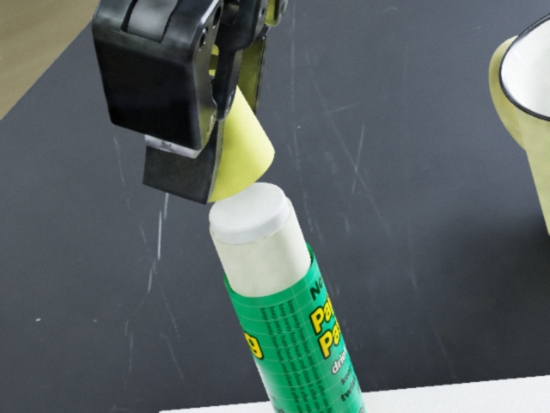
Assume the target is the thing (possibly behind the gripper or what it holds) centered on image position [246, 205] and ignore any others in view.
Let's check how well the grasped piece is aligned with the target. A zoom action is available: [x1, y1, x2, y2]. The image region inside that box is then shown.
[150, 110, 340, 300]
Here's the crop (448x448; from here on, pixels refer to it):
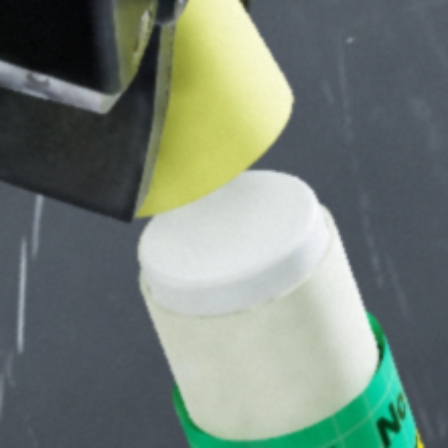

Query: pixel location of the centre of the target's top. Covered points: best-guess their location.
(226, 225)

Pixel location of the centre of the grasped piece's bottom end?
(190, 144)

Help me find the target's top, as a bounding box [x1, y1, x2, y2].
[136, 167, 316, 284]

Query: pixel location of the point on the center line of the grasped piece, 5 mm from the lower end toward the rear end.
(173, 115)

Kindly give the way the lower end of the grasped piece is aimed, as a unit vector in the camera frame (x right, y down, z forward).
[0.44, 0.76, 0.48]

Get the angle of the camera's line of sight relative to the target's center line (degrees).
57 degrees

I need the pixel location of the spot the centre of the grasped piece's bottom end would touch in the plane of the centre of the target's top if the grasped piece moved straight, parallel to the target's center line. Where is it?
(206, 186)

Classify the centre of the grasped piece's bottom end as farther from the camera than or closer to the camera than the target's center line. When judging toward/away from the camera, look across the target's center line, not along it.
Farther

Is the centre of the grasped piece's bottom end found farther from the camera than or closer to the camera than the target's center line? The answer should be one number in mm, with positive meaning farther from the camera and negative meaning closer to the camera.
10.6

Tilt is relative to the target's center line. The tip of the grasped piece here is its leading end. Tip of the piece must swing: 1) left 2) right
1

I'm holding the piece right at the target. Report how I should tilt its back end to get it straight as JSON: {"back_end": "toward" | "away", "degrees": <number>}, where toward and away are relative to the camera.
{"back_end": "toward", "degrees": 4}
